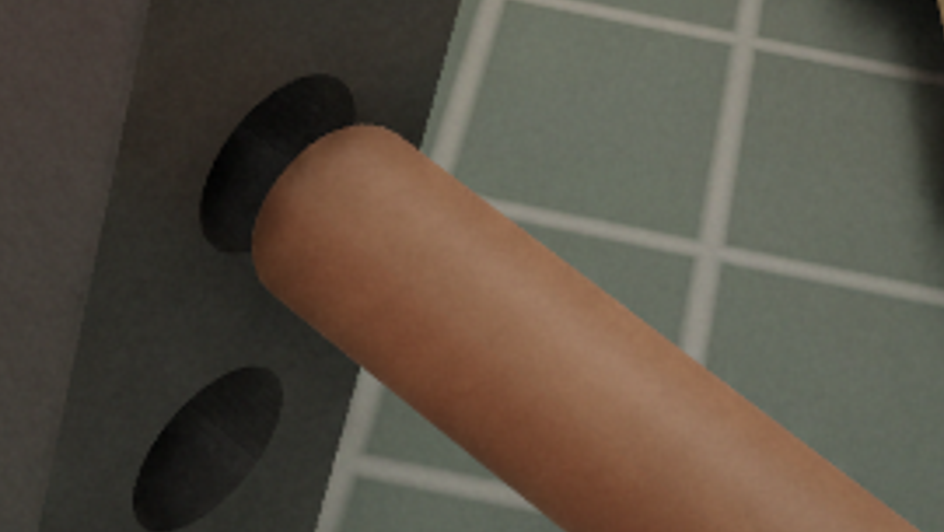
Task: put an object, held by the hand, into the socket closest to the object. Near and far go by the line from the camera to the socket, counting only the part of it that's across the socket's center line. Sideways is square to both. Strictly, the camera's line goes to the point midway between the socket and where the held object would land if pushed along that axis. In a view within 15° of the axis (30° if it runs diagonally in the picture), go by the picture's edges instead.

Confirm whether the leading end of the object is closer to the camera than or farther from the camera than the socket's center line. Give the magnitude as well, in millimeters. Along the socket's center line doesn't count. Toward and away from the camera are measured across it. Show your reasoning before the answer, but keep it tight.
Leading end at (305, 189), socket at (279, 164)
Gap along the axis ≈ 2.3 mm
Pushed straight in, it lands at (285, 175)
Its miss has a component of 10.7 px farther from the camera
Scale that way ≈ 6.7 px/mm
Offset = 10.7 / 6.7 = 1.6 mm
So: 1.6 mm farther
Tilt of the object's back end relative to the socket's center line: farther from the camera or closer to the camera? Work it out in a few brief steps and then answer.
Leading end at (305, 189)
30 mm back along its center line: (587, 412)
If it were straight, that would be at (585, 394)
The difference has a component of 13.7 px farther from the camera
At about 5.22 px/mm, that's 13.7 / 5.22 = 2.6 mm
Its back end leans asin(2.6 / 30) = 5° that way, so its leading end points closer to the camera
So: farther
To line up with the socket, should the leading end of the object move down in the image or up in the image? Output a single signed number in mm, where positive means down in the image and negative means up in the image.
-0.4
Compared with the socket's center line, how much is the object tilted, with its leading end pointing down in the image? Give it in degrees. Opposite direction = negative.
-2
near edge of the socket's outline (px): (233, 130)
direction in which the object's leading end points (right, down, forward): [-0.78, -0.51, 0.37]
